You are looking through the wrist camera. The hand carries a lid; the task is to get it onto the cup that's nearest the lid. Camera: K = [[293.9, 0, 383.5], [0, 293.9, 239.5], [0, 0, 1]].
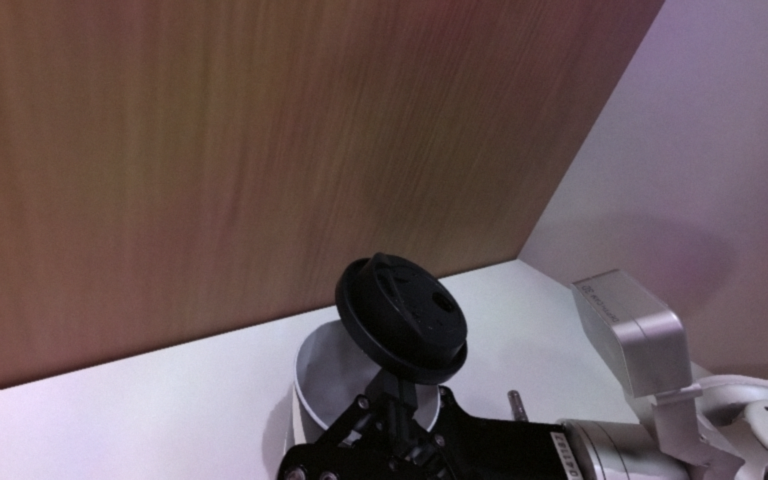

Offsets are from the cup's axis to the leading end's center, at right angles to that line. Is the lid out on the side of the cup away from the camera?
Yes

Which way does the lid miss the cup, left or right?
right

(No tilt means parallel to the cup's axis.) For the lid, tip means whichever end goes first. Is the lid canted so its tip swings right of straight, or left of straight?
Left

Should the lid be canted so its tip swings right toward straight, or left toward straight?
Right

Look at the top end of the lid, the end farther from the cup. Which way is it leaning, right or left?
Right
